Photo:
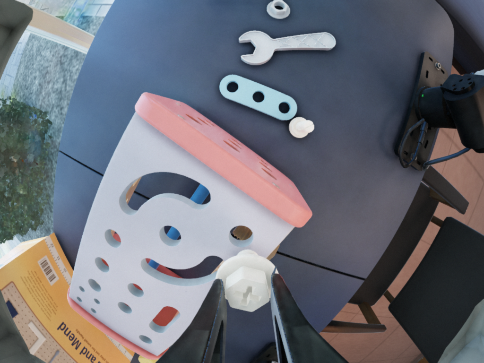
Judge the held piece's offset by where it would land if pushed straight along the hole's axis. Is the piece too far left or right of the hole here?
right
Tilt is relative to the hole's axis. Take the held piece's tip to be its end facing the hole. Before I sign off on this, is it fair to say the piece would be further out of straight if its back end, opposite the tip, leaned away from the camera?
No
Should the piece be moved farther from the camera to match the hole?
No
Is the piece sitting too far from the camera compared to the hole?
Yes
